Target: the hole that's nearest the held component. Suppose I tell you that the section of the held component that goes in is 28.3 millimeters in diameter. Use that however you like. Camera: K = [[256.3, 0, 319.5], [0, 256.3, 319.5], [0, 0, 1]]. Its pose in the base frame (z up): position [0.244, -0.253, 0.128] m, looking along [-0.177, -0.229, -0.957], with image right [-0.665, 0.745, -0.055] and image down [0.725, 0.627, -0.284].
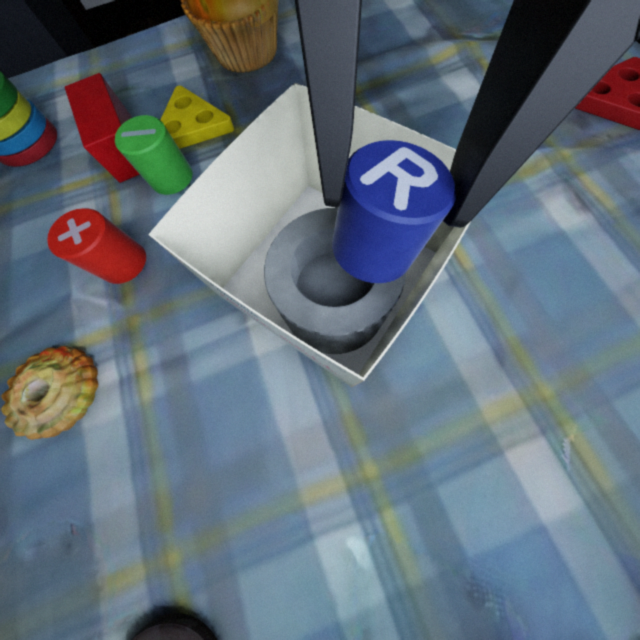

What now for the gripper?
Swing the held component's back end 7 degrees left and 6 degrees to the near side, pivoting on its bottom. Move the held component 12.7 mm left and 4.9 mm to the near side. Then slide it straight in.

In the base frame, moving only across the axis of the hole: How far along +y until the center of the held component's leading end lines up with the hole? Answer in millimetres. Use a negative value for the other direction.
-7.9

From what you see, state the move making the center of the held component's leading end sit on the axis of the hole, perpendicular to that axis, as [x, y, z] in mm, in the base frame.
[11.0, -7.9, 0.0]

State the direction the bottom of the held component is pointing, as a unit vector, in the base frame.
[0.16, -0.04, -0.99]

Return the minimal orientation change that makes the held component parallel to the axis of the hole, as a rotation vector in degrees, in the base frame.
[2, 9, 0]

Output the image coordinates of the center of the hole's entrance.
[333, 265]

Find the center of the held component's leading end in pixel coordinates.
[371, 249]

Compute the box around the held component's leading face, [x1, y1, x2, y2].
[331, 218, 411, 284]

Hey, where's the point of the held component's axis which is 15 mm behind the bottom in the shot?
[385, 217]

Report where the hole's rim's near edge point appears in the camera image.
[327, 307]

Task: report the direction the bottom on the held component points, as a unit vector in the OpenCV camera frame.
[-0.07, 0.37, 0.93]

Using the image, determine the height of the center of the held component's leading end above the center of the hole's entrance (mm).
5.6

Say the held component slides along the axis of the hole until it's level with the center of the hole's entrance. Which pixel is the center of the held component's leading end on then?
[369, 257]

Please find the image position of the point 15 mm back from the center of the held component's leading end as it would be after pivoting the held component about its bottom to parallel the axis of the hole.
[378, 221]
